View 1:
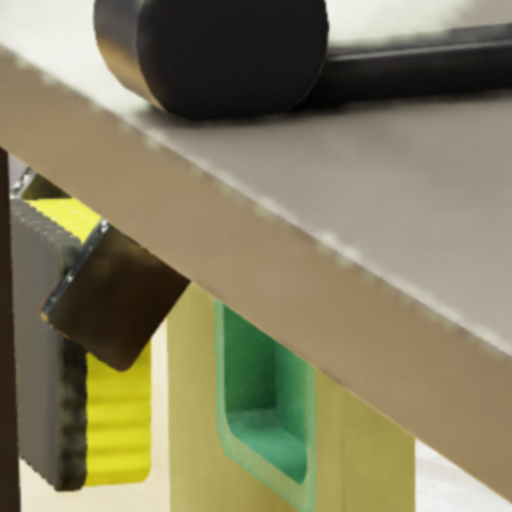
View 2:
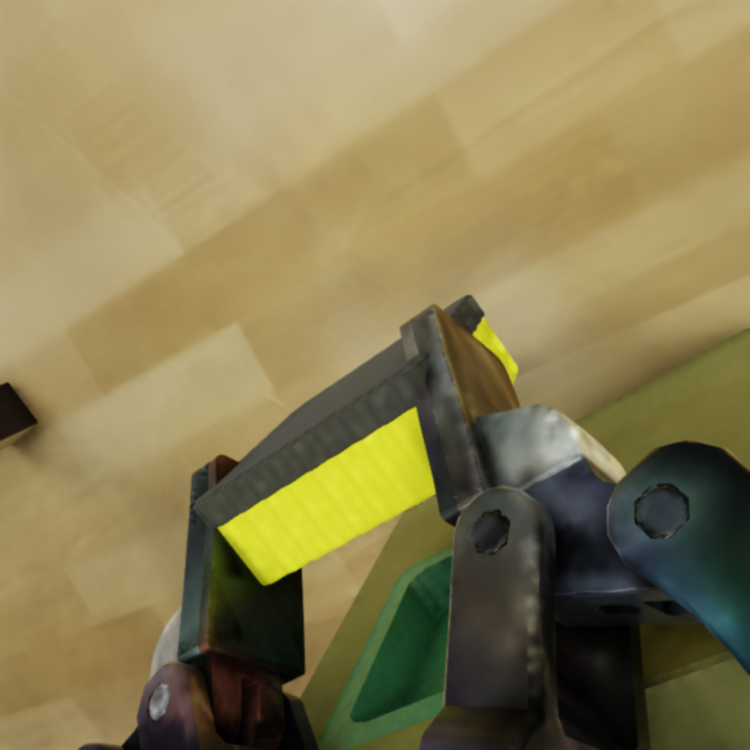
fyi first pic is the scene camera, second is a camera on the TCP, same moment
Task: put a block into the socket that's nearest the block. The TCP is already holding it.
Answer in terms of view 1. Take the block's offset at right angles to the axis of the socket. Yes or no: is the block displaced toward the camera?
No
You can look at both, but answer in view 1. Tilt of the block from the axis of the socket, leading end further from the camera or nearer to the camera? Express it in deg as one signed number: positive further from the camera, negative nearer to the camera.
0
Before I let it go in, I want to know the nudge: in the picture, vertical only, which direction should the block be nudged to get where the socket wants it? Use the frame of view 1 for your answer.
Down
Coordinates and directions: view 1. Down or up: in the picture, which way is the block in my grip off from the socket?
up
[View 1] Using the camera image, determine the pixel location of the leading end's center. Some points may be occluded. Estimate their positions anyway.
[116, 337]
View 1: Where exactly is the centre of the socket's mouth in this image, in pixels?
[263, 336]
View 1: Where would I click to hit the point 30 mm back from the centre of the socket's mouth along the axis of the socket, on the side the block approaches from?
[123, 348]
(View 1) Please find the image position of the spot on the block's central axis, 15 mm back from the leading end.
[45, 341]
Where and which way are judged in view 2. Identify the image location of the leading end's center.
[398, 471]
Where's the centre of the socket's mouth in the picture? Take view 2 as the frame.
[484, 594]
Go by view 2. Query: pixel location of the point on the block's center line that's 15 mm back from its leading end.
[353, 408]
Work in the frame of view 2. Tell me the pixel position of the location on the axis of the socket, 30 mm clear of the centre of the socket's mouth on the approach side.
[398, 474]
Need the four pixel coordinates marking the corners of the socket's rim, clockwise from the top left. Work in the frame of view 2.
[413, 574], [602, 481], [601, 628], [342, 731]
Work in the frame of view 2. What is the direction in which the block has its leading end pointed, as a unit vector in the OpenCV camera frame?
[0.58, 0.81, 0.09]
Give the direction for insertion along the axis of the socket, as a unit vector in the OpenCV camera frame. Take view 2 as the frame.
[0.58, 0.81, 0.07]
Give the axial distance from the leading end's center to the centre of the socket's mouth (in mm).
31 mm
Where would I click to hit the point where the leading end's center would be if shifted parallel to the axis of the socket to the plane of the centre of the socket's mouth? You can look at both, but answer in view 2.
[489, 598]
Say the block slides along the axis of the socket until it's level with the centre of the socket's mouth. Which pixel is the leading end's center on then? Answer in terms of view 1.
[260, 324]
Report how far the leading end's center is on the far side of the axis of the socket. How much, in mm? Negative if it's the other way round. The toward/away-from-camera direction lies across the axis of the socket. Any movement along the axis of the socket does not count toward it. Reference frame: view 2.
-3
